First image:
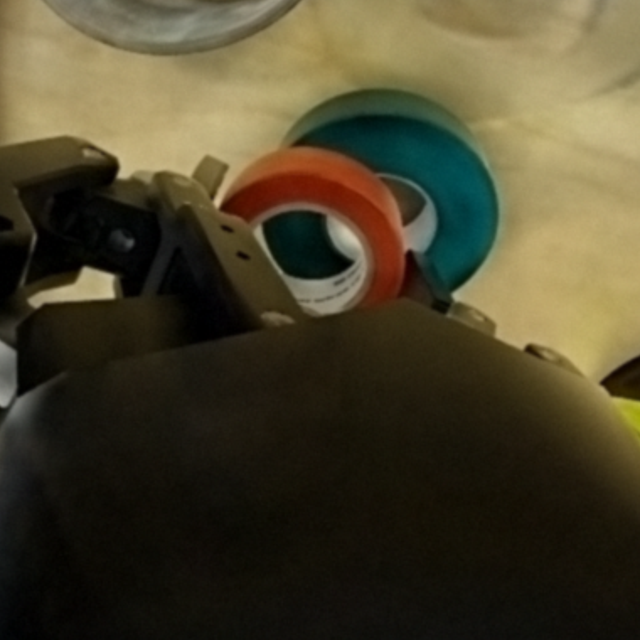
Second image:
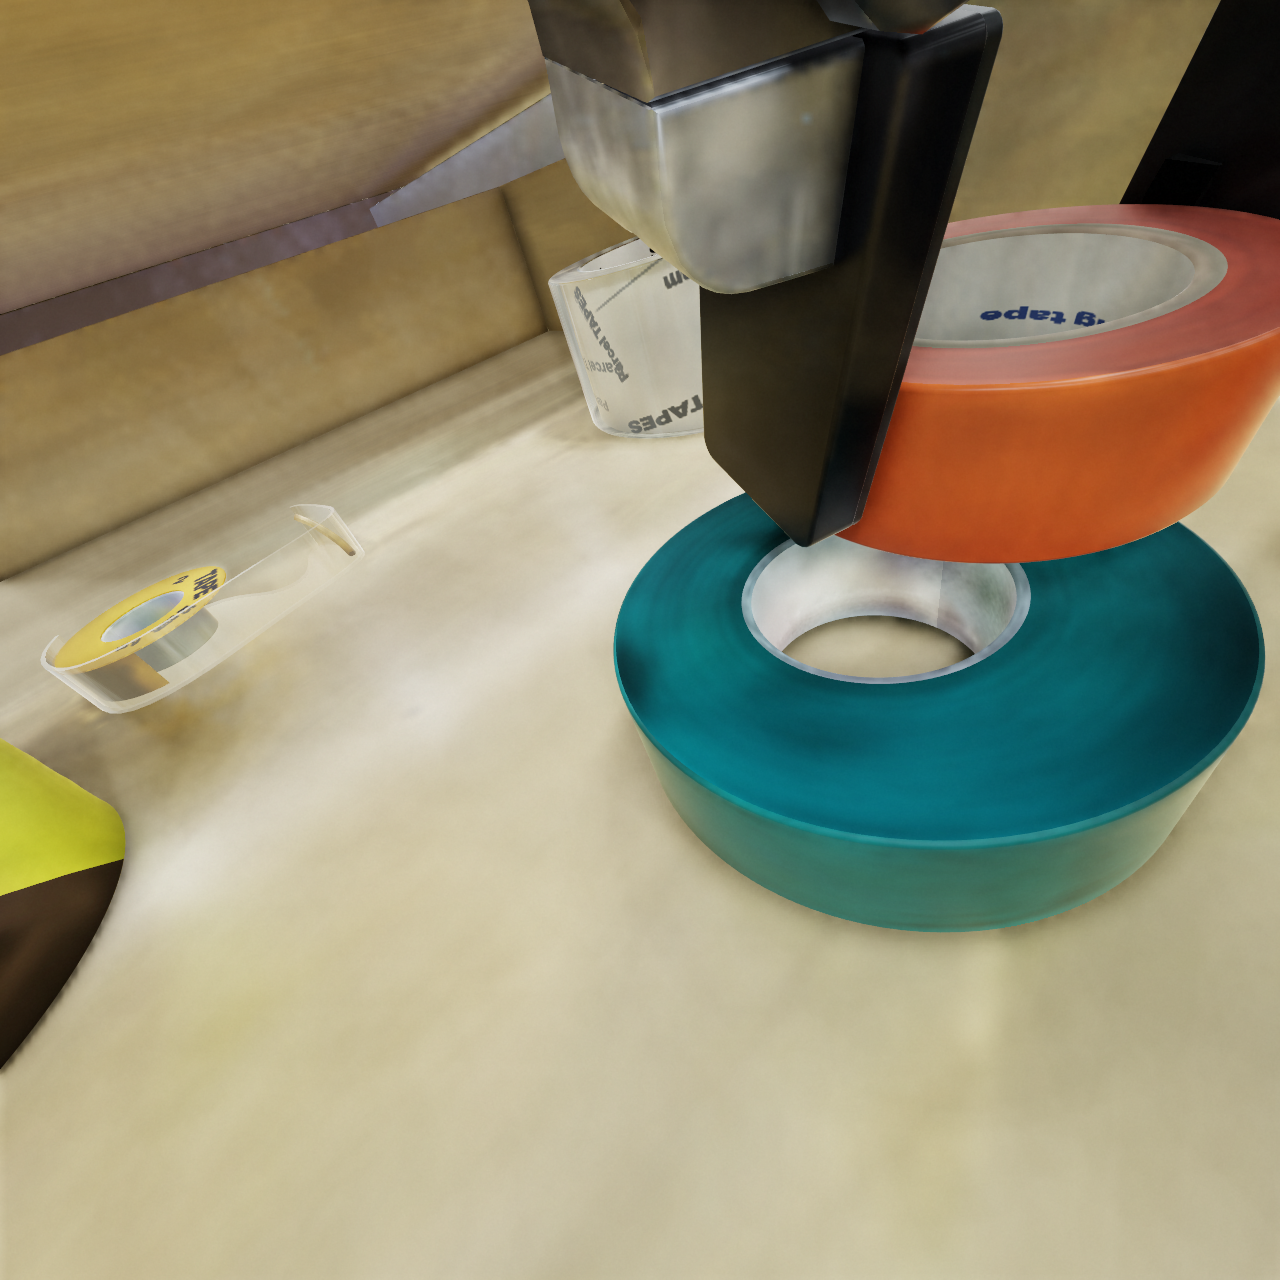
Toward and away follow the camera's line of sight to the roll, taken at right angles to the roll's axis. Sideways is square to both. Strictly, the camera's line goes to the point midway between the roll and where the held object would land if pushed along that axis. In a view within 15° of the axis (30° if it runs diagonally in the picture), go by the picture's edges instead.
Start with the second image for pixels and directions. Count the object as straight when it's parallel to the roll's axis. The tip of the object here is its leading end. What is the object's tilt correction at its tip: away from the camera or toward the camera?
The tip needs 3° toward the camera.
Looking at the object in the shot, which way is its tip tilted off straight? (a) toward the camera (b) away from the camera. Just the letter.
b
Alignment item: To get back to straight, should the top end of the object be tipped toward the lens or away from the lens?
The top end should be tipped 3° away from the lens.
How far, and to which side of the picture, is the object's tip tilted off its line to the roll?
5° to the left
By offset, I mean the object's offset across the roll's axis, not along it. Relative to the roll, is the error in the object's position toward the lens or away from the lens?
Away from the lens
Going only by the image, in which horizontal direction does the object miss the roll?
Rightward
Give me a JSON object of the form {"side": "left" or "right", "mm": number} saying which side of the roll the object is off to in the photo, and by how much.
{"side": "right", "mm": 9.9}
